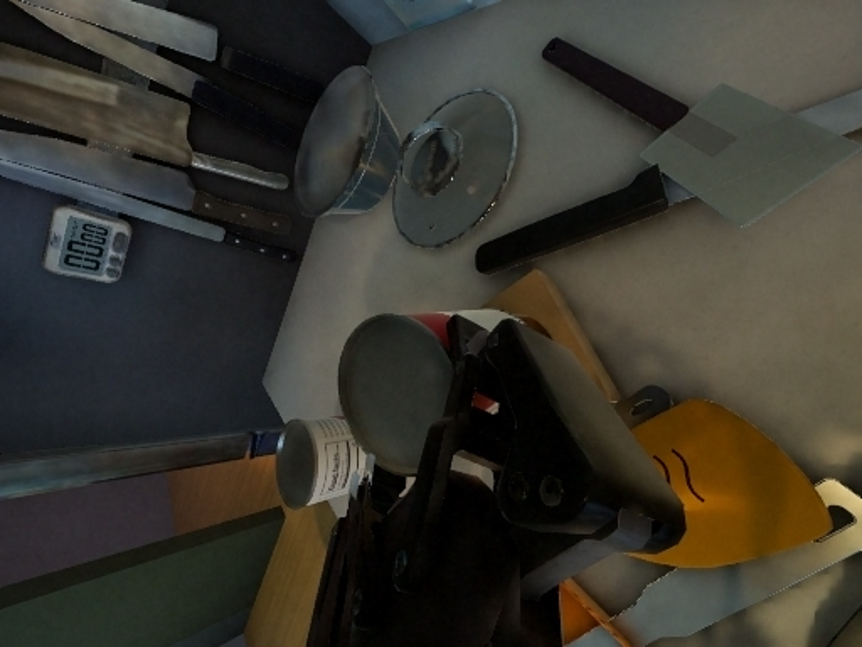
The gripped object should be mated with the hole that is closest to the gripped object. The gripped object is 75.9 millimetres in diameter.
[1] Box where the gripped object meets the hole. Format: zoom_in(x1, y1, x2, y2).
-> zoom_in(340, 180, 630, 470)
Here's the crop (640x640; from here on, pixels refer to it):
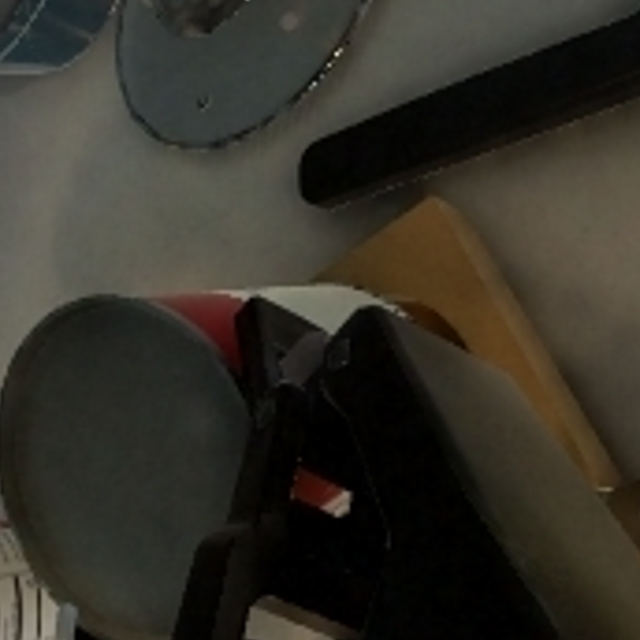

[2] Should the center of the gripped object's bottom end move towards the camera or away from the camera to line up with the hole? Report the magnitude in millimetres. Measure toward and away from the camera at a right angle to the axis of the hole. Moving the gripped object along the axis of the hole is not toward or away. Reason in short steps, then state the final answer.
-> Leading end at (331, 392), hole at (371, 402)
Gap along the axis ≈ 14.0 mm
Pushed straight in, it lands at (352, 394)
Its miss has a component of 19.5 px away from the camera
Scale that way ≈ 2.55 px/mm
Offset = 19.5 / 2.55 = 7.6 mm
Answer: Towards, 7.6 mm

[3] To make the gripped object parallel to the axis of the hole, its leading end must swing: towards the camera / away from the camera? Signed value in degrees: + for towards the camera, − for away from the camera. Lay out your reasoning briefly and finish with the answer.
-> Leading end at (331, 392)
50 mm back along its center line: (258, 419)
If it were straight, that would be at (240, 384)
The difference has a component of 17.4 px towards the camera
At about 2.76 px/mm, that's 17.4 / 2.76 = 6.3 mm
Its rear end leans asin(6.3 / 50) = 7° that way, so its leading end points away from the camera
Answer: 7
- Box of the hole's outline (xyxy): [281, 293, 483, 515]
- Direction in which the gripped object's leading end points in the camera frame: [0.57, -0.07, 0.82]
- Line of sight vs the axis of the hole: 28 degrees
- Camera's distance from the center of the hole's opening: 25.2 cm
